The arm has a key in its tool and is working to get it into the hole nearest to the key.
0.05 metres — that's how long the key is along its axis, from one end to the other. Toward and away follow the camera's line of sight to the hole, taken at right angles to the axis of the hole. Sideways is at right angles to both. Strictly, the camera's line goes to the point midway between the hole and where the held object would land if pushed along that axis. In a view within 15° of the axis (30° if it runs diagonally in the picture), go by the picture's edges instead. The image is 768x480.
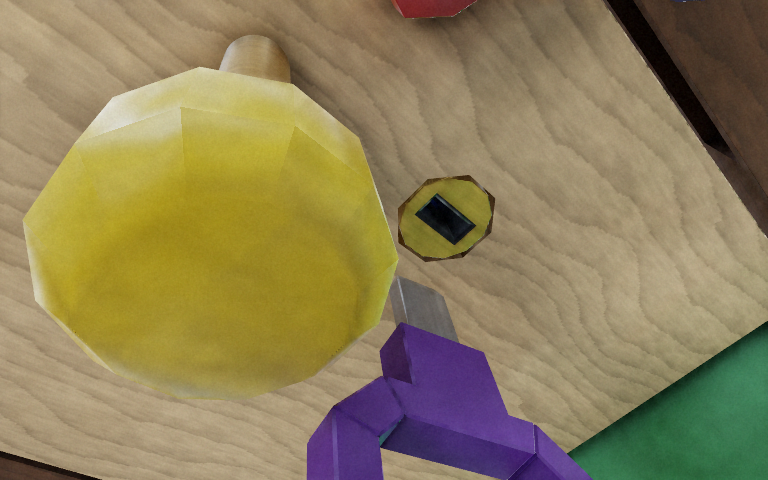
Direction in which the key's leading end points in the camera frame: [-0.12, -0.53, 0.84]
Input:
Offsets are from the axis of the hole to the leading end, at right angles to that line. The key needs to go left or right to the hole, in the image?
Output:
Right
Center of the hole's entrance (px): (445, 220)
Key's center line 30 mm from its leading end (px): (457, 443)
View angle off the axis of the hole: 37°
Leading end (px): (414, 285)
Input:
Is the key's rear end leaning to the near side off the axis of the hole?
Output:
Yes
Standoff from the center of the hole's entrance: 17.8 mm
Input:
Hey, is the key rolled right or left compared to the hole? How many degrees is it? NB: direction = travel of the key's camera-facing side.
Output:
Left, 15°
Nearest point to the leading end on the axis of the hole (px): (474, 278)
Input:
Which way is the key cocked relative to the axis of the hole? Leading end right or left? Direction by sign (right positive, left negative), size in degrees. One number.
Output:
2
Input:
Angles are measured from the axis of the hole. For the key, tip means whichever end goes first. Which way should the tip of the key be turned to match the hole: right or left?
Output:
Left
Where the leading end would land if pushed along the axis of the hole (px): (394, 225)
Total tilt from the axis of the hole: 4°
